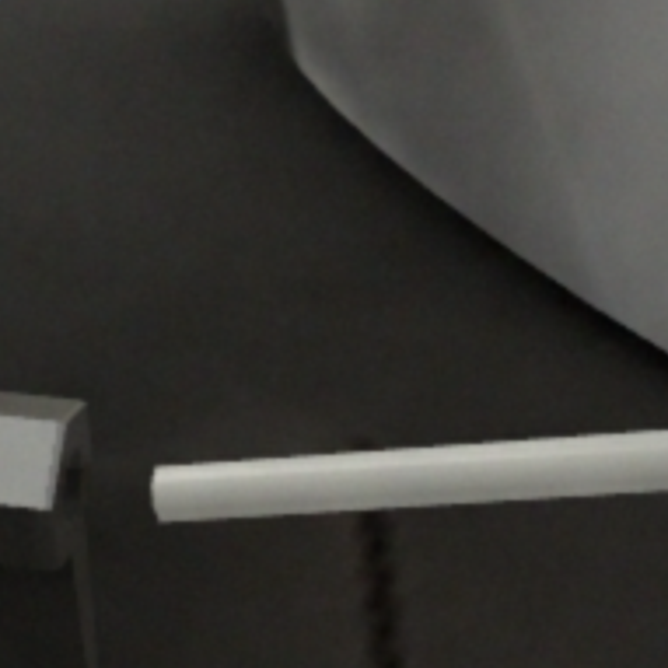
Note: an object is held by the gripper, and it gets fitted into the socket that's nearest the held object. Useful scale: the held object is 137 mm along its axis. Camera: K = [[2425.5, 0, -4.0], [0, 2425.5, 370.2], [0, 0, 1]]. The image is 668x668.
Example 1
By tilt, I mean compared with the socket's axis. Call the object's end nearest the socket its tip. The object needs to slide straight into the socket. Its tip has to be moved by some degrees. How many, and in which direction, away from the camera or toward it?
9.4 degrees, toward the camera.

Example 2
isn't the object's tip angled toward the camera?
no

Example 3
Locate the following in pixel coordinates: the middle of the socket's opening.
(72, 485)

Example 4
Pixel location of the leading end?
(161, 494)

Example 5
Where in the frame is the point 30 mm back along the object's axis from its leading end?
(551, 468)

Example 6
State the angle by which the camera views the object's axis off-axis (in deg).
70.8°

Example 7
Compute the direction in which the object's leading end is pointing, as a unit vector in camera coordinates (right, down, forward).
[-0.92, 0.08, 0.39]

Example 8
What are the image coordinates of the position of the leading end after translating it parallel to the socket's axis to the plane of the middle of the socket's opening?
(71, 484)

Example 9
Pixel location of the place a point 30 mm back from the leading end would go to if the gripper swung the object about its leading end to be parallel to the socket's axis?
(556, 540)
